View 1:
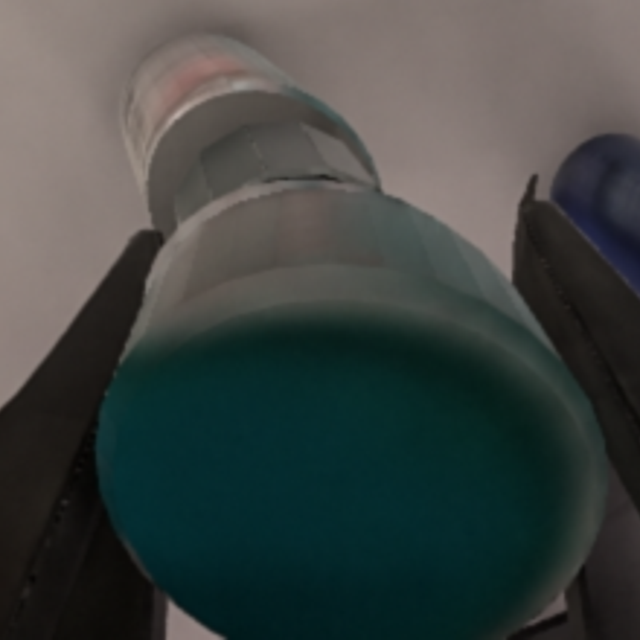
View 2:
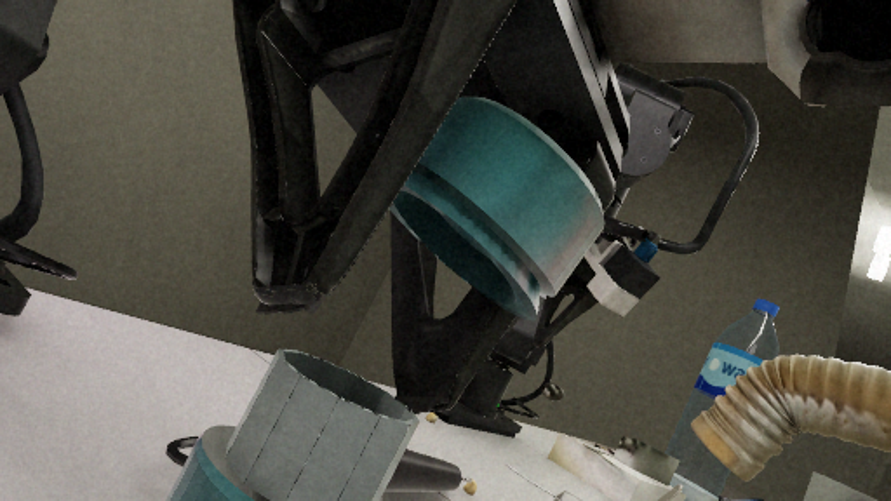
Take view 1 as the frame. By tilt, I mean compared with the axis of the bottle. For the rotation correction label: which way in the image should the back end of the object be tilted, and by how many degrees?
Right, 12°
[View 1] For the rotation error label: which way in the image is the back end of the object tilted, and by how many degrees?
Left, 12°
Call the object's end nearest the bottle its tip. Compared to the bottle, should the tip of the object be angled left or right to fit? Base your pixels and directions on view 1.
Left.
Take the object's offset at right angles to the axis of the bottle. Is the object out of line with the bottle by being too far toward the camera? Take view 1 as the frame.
Yes
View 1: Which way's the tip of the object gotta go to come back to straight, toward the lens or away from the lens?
Toward
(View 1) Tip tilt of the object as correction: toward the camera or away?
As correction, the tip should be tilted 11° toward the camera.
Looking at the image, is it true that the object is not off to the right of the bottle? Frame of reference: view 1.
Yes
